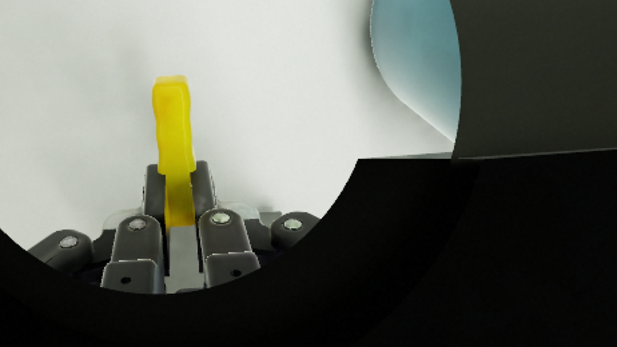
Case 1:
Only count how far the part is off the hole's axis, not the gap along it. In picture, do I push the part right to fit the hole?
Yes
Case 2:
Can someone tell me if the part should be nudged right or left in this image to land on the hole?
It should be nudged right.
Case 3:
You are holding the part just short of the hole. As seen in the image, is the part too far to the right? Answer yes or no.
No
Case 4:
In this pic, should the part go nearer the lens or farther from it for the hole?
Nearer
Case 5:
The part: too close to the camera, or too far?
Too far
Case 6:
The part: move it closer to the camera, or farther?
Closer
